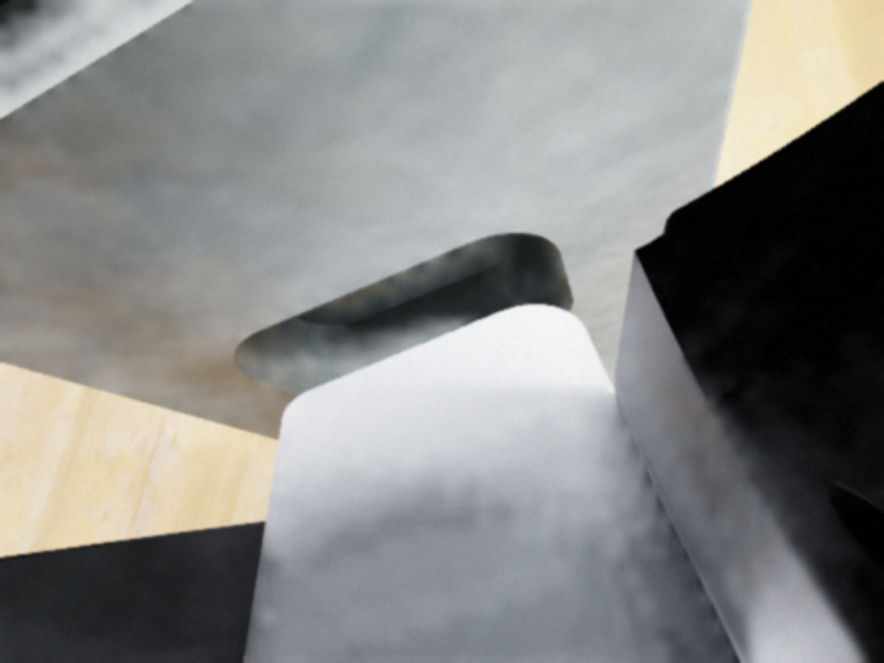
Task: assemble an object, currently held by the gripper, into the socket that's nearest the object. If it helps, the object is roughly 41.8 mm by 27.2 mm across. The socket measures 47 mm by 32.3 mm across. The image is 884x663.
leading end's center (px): (447, 412)
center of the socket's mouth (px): (413, 336)
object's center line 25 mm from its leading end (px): (475, 611)
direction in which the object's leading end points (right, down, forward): [-0.10, -0.68, 0.73]
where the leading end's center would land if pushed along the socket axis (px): (427, 333)
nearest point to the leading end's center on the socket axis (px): (431, 416)
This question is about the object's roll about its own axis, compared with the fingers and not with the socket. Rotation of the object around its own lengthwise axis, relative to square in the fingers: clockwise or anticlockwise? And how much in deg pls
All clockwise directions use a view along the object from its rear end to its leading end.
0 deg
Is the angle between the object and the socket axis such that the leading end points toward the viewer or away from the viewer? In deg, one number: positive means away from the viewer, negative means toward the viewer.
+20
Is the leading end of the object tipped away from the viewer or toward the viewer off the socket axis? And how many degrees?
away, 20 deg
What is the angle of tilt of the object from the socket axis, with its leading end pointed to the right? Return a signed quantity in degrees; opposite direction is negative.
+5
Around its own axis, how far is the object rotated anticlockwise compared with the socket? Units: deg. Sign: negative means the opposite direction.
+1
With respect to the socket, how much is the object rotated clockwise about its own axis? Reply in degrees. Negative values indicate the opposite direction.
-1
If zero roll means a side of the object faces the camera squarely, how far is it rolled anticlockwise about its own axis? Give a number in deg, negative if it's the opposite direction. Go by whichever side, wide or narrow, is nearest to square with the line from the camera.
+20
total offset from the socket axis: 2.3 mm
